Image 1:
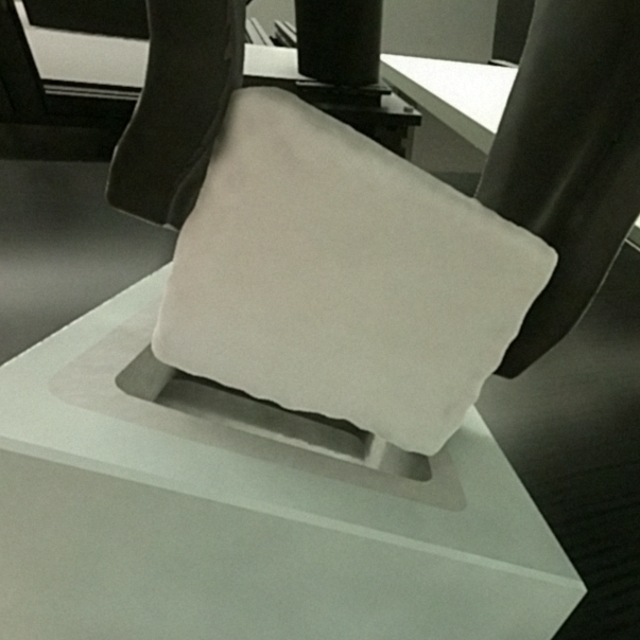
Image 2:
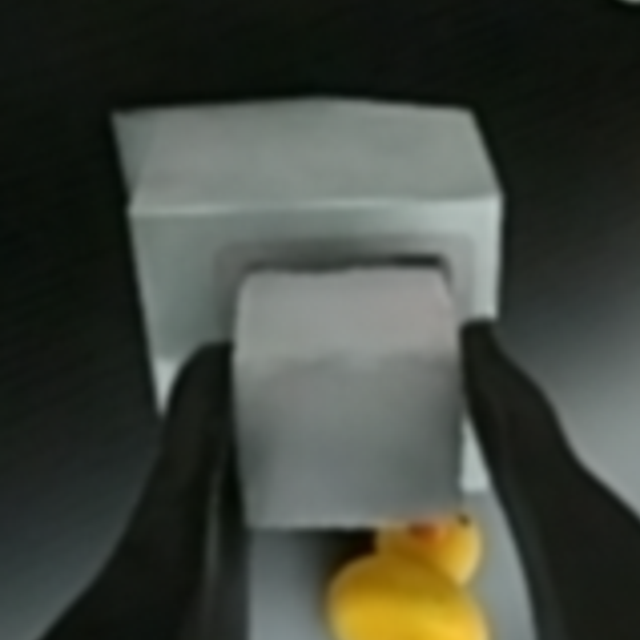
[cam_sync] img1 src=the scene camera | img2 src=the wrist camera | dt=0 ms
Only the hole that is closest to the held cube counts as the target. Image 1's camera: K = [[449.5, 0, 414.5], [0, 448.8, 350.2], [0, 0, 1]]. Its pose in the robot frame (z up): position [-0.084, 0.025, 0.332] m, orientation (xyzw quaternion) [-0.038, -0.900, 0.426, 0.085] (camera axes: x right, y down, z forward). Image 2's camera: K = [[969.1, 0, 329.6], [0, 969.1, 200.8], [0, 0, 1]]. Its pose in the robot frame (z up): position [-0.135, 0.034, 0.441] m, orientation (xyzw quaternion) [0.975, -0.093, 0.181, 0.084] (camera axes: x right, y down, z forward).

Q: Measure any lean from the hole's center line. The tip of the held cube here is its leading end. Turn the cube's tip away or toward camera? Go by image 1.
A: toward
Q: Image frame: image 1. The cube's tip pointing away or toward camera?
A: away
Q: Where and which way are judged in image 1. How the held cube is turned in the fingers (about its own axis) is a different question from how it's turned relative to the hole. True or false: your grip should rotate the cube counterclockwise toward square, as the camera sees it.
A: True
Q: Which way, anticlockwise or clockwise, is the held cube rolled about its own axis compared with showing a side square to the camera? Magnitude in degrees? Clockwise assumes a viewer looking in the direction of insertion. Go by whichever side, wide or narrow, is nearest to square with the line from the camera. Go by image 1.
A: 7.6 degrees anticlockwise
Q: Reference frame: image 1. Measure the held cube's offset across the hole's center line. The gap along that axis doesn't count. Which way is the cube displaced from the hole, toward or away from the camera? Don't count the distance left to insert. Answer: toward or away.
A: toward
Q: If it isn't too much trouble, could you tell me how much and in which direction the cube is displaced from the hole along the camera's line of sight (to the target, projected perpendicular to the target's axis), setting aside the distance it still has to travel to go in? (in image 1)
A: 2 mm toward the camera
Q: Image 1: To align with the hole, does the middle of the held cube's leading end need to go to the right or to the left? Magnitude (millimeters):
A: 1 mm left
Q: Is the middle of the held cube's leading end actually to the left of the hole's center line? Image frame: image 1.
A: No
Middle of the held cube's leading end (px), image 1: (319, 352)
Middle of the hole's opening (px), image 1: (301, 374)
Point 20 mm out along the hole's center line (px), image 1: (358, 246)
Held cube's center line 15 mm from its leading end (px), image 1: (365, 256)
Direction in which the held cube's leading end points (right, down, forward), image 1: [-0.47, 0.80, 0.37]
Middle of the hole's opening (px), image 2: (346, 343)
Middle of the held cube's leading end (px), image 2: (342, 351)
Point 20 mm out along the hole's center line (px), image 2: (350, 418)
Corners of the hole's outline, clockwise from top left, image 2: (234, 260), (451, 251), (448, 418), (251, 426)
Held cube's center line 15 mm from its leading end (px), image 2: (344, 399)
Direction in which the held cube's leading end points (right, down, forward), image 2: [-0.01, -0.35, 0.94]
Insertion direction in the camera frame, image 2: [-0.02, -0.47, 0.88]
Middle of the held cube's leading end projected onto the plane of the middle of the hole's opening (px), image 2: (341, 335)
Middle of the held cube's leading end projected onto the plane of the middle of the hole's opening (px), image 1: (305, 381)
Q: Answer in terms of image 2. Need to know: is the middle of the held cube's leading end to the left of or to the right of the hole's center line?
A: Left
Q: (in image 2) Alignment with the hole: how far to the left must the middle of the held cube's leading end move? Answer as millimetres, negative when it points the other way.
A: -1
